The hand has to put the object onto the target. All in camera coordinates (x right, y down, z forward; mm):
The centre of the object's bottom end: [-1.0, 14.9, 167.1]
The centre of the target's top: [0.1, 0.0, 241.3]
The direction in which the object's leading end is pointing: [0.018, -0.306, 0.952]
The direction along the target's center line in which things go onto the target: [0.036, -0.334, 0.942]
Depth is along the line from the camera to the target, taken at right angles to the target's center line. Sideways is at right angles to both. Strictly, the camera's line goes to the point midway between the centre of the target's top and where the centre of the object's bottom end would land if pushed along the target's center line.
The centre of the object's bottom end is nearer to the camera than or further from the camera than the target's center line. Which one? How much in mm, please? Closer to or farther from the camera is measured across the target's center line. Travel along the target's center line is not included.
10.8 mm nearer
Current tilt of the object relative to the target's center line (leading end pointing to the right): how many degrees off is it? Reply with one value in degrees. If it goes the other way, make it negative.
-1
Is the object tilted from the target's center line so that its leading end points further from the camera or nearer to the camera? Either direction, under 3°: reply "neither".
neither
